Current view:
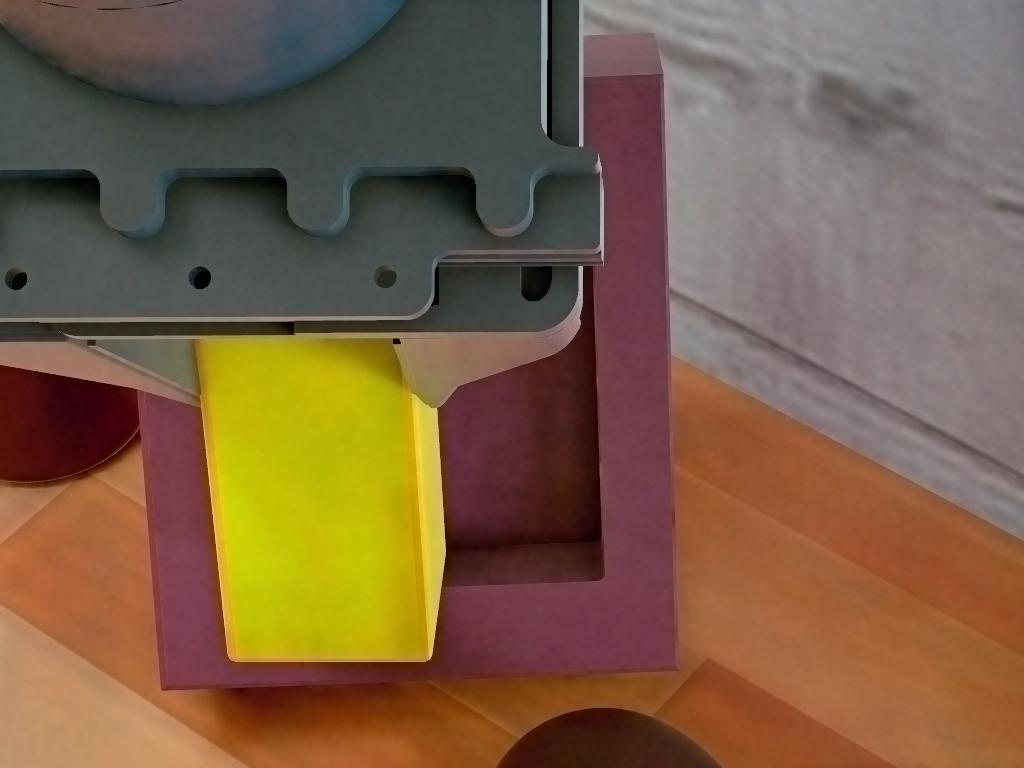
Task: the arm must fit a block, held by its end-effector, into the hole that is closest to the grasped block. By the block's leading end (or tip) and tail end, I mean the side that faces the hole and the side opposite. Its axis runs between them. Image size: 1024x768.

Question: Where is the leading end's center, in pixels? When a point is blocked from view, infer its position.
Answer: [335, 378]
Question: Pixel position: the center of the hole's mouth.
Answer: [485, 380]
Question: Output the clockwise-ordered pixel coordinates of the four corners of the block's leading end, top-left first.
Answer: [216, 192], [424, 190], [447, 553], [252, 553]
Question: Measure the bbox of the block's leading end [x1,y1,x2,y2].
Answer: [216, 190, 447, 553]
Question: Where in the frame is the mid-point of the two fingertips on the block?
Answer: [316, 361]
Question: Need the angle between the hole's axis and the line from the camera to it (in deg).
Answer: 18 deg
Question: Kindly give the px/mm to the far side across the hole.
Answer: 6.5
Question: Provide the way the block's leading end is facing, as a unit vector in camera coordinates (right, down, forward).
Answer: [0.06, -0.51, 0.86]
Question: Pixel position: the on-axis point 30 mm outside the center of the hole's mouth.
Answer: [484, 446]
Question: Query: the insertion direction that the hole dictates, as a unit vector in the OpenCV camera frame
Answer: [0.00, -0.30, 0.95]
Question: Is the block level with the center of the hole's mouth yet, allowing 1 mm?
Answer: no
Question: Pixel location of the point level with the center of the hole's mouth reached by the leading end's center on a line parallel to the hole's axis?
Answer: [339, 356]
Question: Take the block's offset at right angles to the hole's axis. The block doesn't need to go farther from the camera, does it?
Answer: Yes, it does.
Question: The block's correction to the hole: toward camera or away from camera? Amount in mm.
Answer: Away from camera, 1.5 mm.
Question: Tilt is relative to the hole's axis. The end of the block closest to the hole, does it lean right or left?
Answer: It leans right.
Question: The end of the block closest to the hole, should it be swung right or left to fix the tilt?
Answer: It should be swung left.
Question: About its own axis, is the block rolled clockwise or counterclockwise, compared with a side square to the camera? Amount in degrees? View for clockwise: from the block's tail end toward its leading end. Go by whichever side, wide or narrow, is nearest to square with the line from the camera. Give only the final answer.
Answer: counterclockwise, 14 deg
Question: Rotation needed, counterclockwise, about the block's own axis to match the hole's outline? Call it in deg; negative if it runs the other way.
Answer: 0
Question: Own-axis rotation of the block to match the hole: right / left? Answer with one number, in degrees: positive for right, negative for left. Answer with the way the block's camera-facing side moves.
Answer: 0
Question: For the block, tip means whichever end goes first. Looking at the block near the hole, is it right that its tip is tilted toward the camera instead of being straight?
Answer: Yes
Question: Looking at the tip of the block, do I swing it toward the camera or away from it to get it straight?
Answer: Away
